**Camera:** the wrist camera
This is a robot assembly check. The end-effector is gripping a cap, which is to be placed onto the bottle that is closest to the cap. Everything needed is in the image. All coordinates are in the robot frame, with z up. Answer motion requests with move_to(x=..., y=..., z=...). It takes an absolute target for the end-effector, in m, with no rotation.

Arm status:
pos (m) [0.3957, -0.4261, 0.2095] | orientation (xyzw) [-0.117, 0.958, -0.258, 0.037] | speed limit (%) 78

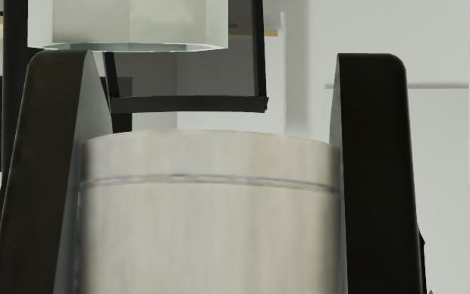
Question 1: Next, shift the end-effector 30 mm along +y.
move_to(x=0.3957, y=-0.3961, z=0.2095)
